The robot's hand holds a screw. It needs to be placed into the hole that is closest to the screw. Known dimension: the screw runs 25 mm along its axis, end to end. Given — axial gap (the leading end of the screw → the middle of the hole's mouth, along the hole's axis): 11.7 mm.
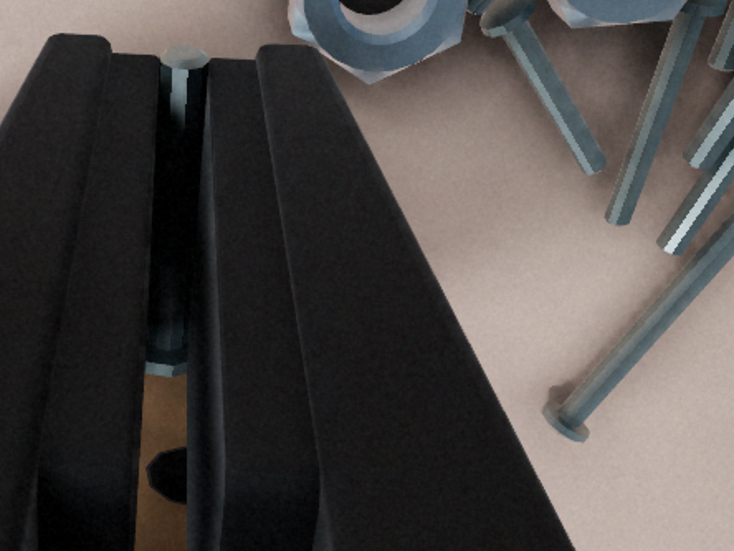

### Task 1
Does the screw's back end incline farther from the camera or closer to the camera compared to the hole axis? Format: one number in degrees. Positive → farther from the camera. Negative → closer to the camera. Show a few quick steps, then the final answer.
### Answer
If it were straight, the screw would be seen about 57° from end-on
It's seen about 49° from end-on
Its back end leans 57 - 49 = 8° closer to the camera, so its leading end points farther from the camera
Final answer: -8
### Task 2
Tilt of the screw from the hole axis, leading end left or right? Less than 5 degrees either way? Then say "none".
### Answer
none
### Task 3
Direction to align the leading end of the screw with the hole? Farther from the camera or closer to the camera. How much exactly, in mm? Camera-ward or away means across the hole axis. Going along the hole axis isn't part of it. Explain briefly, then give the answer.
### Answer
Leading end at (165, 362), hole at (191, 475)
Gap along the axis ≈ 11.7 mm
Pushed straight in, it lands at (153, 485)
Its miss has a component of 13.7 px closer to the camera
Scale that way ≈ 8.0 px/mm
Offset = 13.7 / 8.0 = 1.7 mm
Final answer: 1.7 mm farther
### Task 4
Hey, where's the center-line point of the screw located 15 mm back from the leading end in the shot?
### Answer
(175, 191)
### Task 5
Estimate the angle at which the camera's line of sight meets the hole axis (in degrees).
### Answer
51
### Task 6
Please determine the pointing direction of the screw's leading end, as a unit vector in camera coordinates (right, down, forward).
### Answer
[-0.03, 0.77, 0.63]
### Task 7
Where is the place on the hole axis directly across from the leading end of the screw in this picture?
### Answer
(206, 354)
